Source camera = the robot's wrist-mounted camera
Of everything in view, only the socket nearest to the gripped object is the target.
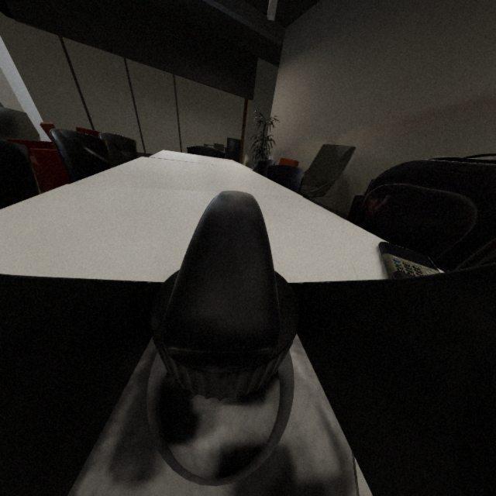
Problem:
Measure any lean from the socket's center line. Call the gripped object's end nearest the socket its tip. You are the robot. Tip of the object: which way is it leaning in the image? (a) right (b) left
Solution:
a
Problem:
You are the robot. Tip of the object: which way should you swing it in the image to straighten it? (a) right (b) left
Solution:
b
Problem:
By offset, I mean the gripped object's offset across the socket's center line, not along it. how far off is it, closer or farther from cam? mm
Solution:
farther, 15.1 mm
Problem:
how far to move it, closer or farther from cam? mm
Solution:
closer, 15.1 mm
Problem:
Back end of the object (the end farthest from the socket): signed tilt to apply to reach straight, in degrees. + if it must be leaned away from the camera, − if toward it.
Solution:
-8°
